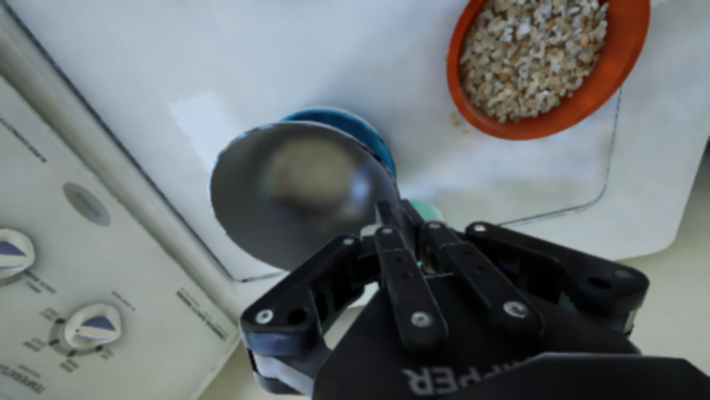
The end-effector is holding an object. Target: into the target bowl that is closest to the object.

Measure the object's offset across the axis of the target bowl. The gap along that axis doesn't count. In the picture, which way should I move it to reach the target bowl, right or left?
right
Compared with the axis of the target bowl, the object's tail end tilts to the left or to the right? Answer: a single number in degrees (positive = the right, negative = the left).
+2
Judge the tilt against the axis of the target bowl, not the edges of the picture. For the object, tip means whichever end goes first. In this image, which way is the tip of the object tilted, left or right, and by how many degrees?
Left, 2 degrees
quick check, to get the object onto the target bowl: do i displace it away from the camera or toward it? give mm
away from the camera, 2.4 mm
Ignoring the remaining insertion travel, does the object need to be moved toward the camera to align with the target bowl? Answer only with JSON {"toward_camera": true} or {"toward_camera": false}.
{"toward_camera": false}
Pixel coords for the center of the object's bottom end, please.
x=314, y=176
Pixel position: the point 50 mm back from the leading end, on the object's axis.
x=304, y=214
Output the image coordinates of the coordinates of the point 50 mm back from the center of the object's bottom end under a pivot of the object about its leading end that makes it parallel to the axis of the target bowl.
x=301, y=213
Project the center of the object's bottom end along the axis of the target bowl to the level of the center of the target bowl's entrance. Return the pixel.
x=315, y=173
